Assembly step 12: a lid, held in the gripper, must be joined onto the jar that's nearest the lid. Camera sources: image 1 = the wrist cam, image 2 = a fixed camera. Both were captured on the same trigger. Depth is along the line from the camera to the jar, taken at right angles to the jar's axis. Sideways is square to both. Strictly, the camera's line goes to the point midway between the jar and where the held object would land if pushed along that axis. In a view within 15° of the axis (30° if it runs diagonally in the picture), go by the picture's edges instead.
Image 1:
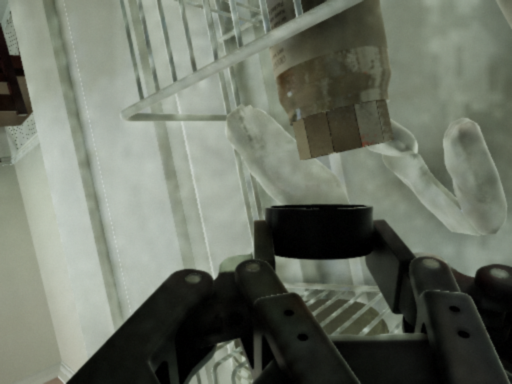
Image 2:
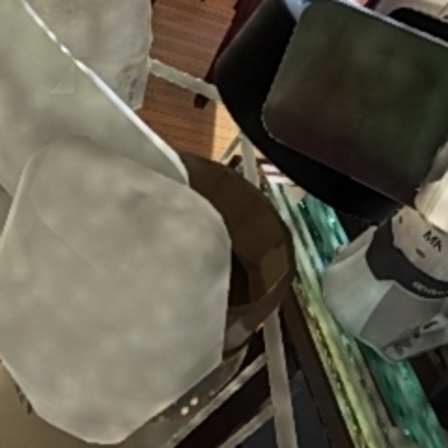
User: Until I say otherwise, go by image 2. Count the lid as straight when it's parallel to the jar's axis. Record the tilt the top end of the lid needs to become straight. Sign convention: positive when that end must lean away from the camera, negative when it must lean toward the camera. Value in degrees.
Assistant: -10.4°
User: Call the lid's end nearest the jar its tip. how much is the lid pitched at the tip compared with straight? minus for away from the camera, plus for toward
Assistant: +10.4°
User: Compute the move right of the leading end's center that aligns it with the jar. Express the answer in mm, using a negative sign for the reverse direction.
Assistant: -3.9
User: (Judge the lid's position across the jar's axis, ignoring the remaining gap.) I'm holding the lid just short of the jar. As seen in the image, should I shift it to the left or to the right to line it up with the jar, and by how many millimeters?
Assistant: To the left, 3.9 mm
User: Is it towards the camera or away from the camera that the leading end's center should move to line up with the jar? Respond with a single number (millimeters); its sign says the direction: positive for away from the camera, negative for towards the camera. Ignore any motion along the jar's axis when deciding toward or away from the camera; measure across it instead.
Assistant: -15.8
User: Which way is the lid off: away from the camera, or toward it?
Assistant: away
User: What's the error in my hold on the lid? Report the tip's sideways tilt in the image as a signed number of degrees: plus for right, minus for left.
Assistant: -4.6°
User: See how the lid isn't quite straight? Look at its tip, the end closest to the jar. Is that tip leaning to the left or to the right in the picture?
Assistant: Left
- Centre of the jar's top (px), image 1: (345, 151)
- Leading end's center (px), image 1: (317, 206)
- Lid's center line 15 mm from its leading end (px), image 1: (318, 241)
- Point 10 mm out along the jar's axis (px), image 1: (350, 174)
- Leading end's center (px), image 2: (307, 132)
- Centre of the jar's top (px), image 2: (210, 226)
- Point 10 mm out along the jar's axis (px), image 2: (234, 194)
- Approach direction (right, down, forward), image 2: [-0.44, 0.65, 0.62]
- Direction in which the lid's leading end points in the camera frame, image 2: [-0.57, 0.67, 0.47]
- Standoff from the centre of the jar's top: 20.3 mm
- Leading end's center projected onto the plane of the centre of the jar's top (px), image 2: (256, 198)
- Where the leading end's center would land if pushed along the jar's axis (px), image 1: (308, 159)
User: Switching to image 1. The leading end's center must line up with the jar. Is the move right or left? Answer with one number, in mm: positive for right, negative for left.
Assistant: 15.8
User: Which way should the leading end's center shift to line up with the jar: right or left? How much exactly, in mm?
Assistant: Right, 15.8 mm
